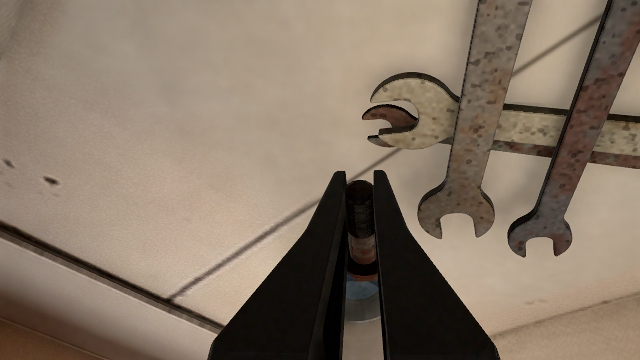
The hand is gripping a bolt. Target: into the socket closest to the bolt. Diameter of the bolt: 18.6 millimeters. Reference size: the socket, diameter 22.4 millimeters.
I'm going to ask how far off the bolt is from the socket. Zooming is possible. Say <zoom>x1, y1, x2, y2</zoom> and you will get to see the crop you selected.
<zoom>270, 160, 460, 350</zoom>
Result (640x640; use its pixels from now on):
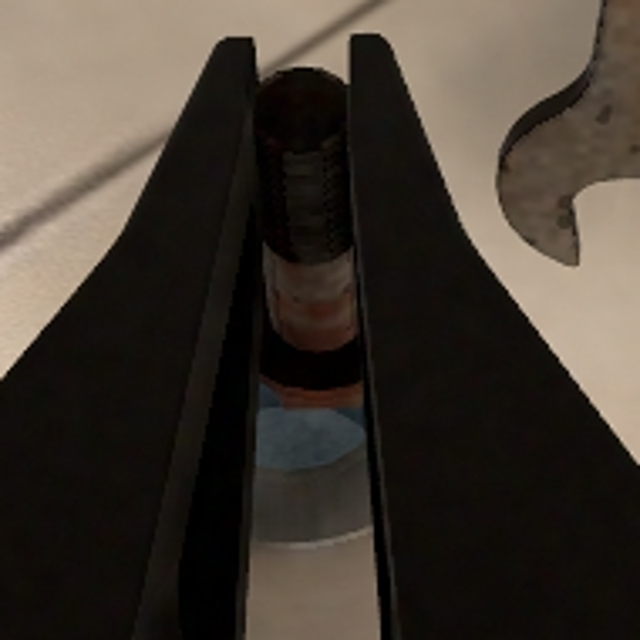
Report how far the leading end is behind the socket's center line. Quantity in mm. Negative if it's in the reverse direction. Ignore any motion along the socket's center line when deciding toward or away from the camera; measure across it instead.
-1.7
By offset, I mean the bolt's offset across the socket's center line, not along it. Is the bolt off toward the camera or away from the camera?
toward the camera
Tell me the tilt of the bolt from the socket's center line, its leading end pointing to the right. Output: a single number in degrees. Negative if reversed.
1
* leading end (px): (321, 355)
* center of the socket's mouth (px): (288, 377)
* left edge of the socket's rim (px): (185, 382)
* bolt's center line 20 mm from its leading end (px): (312, 250)
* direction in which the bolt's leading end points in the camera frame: [0.11, 0.64, 0.76]
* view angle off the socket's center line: 31 degrees
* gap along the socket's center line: 7.1 mm
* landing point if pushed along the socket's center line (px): (322, 389)
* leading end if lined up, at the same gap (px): (286, 343)
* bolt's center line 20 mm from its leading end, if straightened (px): (316, 247)
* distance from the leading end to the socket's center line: 4.0 mm
